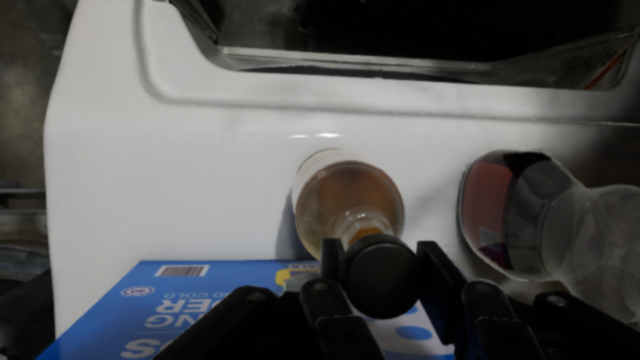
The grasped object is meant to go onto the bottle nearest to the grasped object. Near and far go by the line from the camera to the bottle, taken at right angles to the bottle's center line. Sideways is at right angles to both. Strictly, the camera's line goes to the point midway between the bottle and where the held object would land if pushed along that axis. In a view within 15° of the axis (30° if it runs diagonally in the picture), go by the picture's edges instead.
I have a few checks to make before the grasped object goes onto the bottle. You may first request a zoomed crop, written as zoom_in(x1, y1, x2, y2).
zoom_in(270, 190, 430, 350)
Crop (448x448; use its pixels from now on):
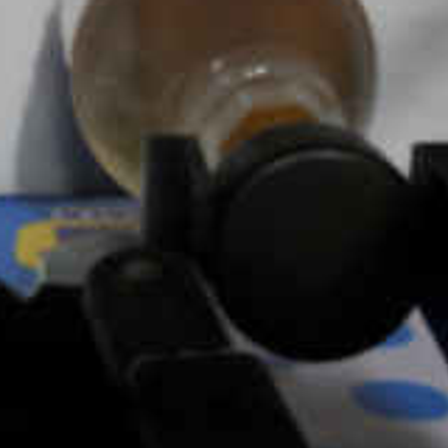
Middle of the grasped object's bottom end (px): (303, 226)
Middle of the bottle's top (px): (281, 166)
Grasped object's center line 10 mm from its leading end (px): (316, 248)
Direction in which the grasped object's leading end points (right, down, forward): [-0.04, -0.07, 1.00]
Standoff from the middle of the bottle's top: 32.1 mm
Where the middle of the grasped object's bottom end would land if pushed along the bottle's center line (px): (264, 157)
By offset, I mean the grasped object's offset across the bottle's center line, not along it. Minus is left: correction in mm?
1.7 mm
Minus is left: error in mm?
-1.7 mm
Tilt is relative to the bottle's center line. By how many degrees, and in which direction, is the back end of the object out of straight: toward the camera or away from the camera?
5°, toward the camera
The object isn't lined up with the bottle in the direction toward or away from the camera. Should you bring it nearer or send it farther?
Farther
